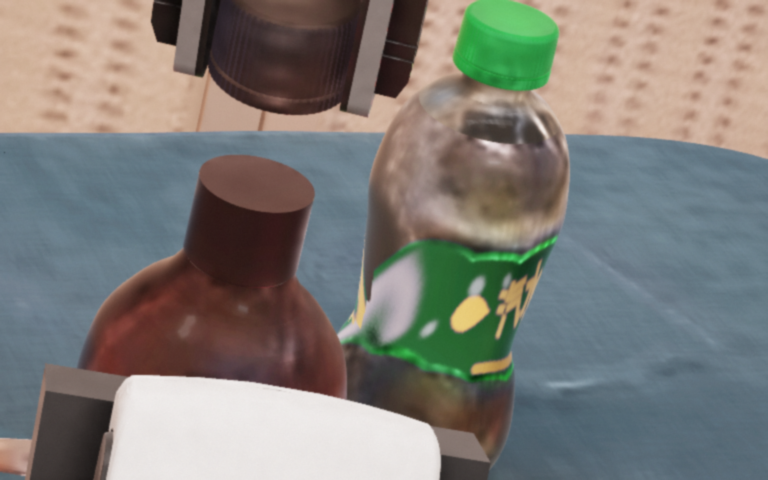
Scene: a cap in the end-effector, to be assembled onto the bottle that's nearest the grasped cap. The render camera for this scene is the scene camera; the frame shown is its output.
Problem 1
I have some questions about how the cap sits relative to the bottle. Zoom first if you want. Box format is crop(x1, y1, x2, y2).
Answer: crop(90, 0, 490, 400)
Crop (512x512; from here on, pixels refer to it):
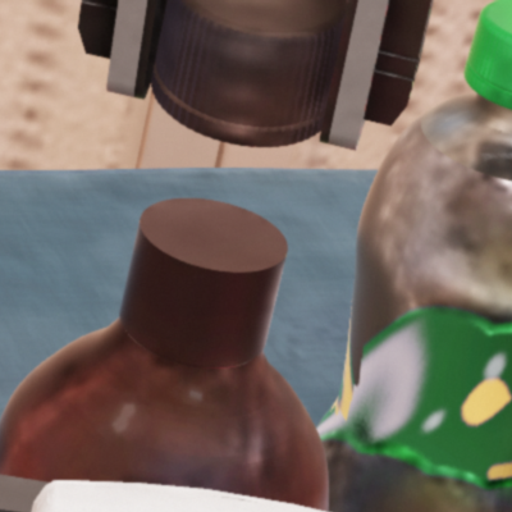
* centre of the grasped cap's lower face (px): (241, 98)
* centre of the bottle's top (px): (213, 233)
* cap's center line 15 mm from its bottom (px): (255, 27)
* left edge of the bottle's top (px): (139, 217)
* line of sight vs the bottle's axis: 63.8°
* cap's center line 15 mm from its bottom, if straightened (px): (257, 23)
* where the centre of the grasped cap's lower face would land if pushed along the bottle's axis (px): (207, 249)
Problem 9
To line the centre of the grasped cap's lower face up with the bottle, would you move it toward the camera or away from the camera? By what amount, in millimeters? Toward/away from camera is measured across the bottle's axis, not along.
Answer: 7.0 mm away
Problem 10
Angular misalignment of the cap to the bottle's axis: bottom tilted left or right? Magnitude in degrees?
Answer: 1.3° right
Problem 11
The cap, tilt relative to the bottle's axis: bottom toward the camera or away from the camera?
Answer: away
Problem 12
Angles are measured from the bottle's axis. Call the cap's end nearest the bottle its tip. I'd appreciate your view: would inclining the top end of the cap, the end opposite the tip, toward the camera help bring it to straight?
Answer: No
